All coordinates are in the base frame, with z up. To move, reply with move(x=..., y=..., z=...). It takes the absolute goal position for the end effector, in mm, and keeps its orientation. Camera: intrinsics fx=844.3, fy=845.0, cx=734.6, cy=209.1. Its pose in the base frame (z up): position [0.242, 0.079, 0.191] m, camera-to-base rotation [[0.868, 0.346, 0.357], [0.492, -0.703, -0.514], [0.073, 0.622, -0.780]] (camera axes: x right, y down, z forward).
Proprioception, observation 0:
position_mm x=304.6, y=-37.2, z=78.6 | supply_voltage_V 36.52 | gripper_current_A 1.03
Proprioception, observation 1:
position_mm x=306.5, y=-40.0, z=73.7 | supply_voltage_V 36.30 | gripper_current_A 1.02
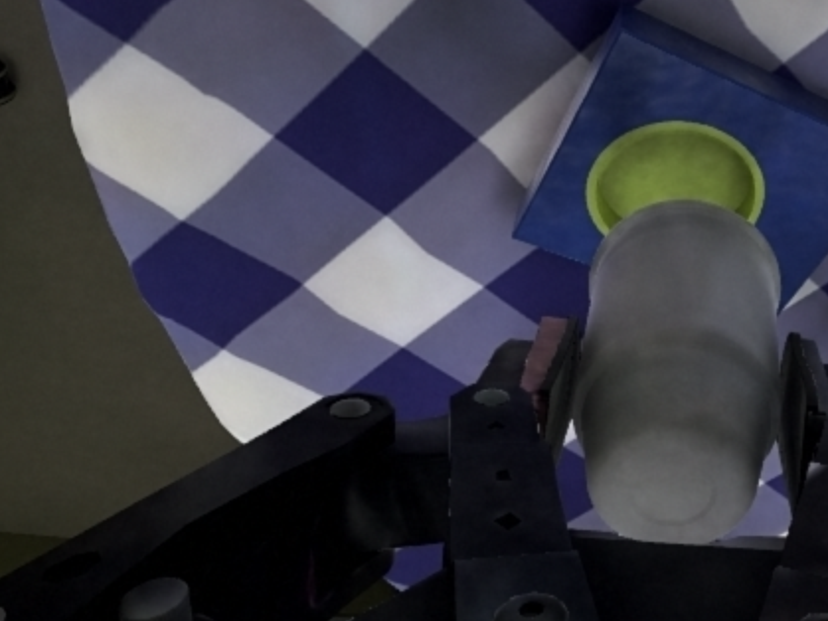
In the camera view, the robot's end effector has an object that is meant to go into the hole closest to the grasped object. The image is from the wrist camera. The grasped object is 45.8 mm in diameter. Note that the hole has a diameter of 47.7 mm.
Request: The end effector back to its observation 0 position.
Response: move(x=304.6, y=-37.2, z=78.6)
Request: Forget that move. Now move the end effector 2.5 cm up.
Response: move(x=306.5, y=-40.0, z=98.7)
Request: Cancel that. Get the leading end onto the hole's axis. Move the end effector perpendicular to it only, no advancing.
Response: move(x=311.5, y=-52.6, z=73.7)
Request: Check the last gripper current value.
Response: 1.02 A
